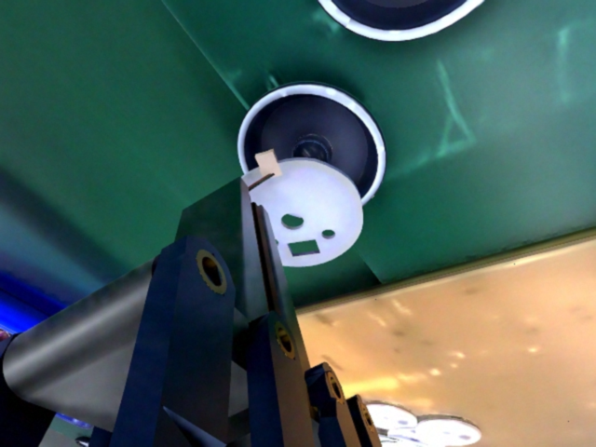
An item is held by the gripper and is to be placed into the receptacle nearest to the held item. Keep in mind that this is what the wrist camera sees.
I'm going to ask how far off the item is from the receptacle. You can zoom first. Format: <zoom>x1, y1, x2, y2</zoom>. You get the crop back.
<zoom>130, 30, 430, 330</zoom>
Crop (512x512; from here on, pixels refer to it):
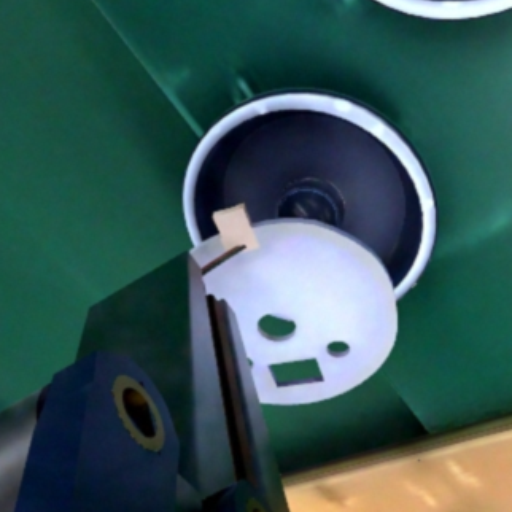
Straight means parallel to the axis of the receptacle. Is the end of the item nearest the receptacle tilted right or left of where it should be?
left
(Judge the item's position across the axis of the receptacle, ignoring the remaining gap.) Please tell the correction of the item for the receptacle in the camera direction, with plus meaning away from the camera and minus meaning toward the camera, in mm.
-6.1 mm
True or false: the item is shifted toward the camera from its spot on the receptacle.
False
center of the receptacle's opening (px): (304, 225)
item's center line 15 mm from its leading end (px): (266, 366)
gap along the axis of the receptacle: 30.9 mm
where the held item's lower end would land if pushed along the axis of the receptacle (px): (300, 244)
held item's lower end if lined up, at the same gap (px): (277, 296)
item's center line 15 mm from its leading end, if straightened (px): (255, 361)
